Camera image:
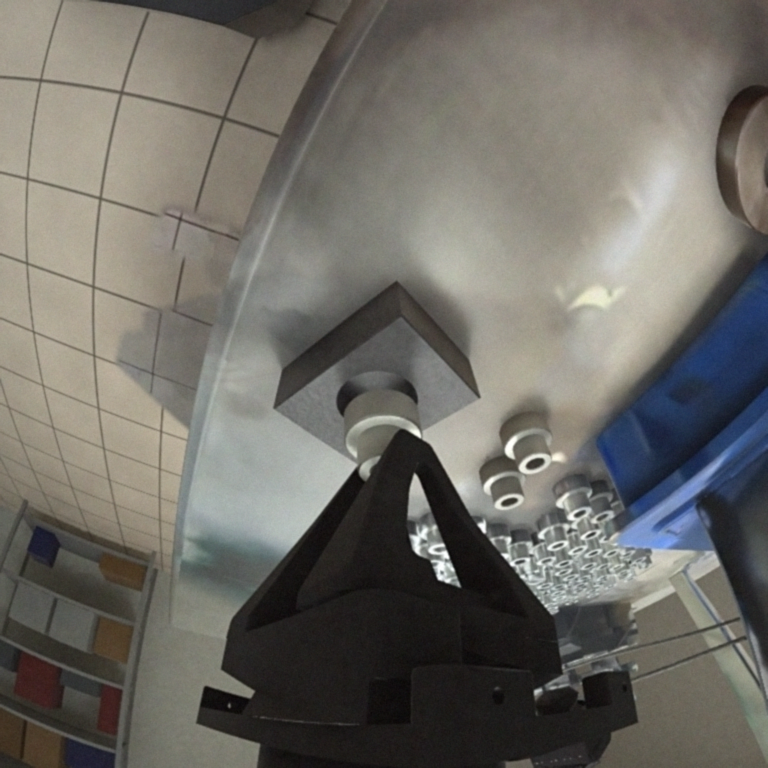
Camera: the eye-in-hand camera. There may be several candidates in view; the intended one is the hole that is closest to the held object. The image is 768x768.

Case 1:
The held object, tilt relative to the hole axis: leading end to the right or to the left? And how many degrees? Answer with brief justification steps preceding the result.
Leading end at [381, 416]
10 mm back along its center line: [383, 436]
If it were straight, that would be at [382, 436]
The difference has a component of 0.8 px to the right
At about 2.67 px/mm, that's 0.8 / 2.67 = 0.3 mm
Its back end leans asin(0.3 / 10) = 2° that way, so its leading end points to the left
So: Left, 2°

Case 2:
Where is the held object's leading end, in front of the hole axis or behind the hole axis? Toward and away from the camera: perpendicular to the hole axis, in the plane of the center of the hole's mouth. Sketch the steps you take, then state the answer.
Leading end at [381, 416], hole at [377, 402]
Gap along the axis ≈ 10.3 mm
Pushed straight in, it lands at [380, 398]
Its miss has a component of 4.1 px toward the viewer
Scale that way ≈ 1.72 px/mm
Offset = 4.1 / 1.72 = 2.4 mm
So: In front

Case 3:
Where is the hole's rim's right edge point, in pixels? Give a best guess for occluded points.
[418, 401]

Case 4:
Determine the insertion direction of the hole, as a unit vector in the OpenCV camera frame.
[-0.04, -0.67, 0.74]

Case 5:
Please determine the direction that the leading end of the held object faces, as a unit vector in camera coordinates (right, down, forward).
[-0.07, -0.67, 0.74]

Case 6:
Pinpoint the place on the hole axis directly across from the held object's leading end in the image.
[377, 421]
